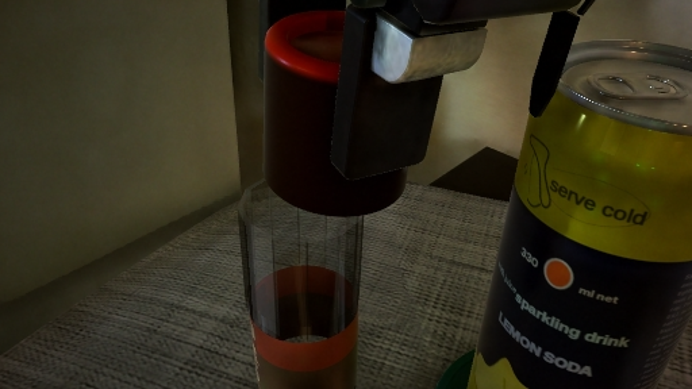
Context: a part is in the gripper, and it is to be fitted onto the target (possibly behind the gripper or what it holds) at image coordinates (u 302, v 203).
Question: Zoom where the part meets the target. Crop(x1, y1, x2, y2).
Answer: crop(230, 60, 530, 360)
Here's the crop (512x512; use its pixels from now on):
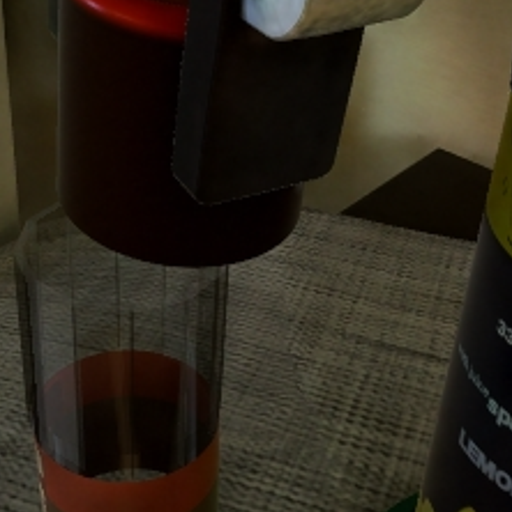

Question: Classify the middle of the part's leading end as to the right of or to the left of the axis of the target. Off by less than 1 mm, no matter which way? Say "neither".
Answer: right

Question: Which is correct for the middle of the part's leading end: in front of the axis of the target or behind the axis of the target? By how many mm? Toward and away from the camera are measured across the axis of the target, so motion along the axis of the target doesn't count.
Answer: 9 mm behind

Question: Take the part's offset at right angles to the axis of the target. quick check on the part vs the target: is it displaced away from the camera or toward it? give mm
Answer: away from the camera, 9 mm

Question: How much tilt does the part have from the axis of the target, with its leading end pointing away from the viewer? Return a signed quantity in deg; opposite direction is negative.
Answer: 3.4

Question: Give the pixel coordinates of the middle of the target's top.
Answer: [123, 245]

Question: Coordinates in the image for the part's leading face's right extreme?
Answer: [300, 200]

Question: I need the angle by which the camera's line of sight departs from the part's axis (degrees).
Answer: 54.9

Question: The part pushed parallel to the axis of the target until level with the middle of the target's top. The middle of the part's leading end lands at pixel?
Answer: [179, 212]

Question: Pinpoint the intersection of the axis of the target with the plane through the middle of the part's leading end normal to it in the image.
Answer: [123, 223]
